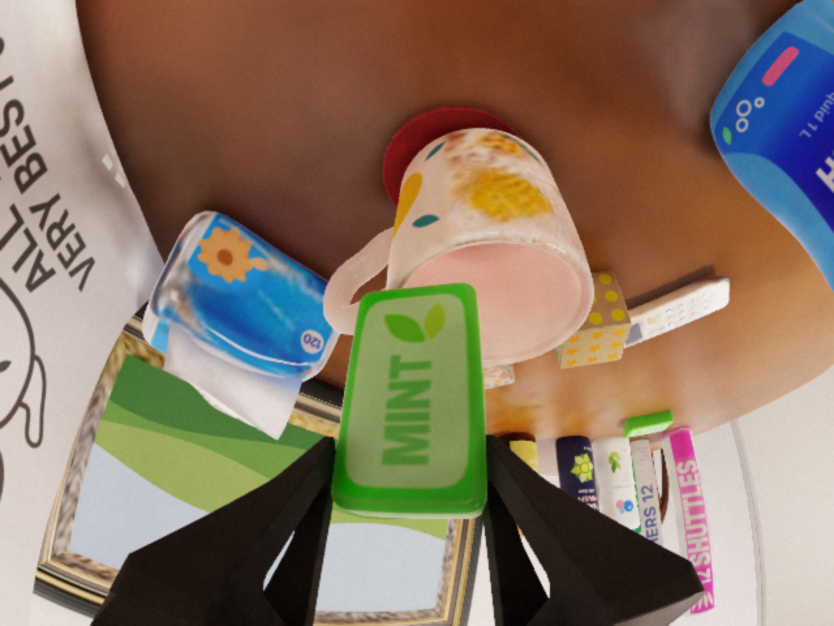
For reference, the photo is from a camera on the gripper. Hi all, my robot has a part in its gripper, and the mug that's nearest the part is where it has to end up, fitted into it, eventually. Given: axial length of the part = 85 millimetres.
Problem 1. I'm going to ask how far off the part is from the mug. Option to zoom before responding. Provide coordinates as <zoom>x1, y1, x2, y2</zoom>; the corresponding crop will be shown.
<zoom>210, 50, 720, 560</zoom>
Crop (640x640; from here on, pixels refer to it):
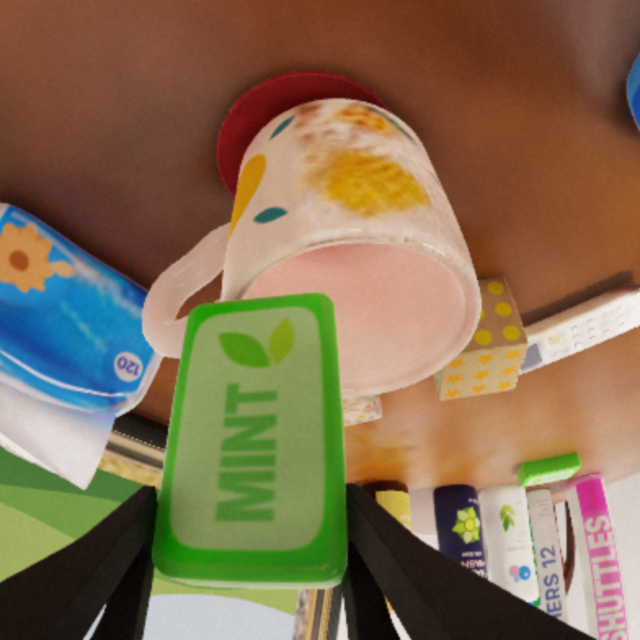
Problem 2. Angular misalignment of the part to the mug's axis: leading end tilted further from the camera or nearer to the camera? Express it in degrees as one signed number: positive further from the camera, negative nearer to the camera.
0
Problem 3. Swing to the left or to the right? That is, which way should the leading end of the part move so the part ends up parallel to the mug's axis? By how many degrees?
0 degrees
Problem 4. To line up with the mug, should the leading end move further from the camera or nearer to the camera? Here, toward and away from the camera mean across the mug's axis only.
Further
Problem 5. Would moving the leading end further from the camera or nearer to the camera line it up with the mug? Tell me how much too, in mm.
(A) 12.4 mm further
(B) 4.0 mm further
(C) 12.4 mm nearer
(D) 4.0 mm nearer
A
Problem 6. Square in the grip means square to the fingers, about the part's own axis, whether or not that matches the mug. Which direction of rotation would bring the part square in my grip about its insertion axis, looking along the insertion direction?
Clockwise
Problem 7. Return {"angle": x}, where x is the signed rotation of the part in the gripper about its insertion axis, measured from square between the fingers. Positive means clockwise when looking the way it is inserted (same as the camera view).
{"angle": -14}
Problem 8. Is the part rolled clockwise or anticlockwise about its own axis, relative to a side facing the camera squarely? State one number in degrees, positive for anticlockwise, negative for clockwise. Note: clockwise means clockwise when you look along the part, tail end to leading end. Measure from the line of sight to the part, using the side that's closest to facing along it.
13
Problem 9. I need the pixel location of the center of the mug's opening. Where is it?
(352, 334)
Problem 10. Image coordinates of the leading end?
(264, 316)
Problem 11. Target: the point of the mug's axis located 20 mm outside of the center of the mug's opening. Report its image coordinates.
(357, 383)
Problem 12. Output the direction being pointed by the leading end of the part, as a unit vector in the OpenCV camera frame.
[0.04, -0.80, 0.60]
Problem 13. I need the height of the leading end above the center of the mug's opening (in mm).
0.9 mm
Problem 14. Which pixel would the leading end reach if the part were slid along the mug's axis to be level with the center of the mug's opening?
(264, 314)
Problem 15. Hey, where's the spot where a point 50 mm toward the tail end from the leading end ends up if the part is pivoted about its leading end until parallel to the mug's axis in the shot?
(256, 458)
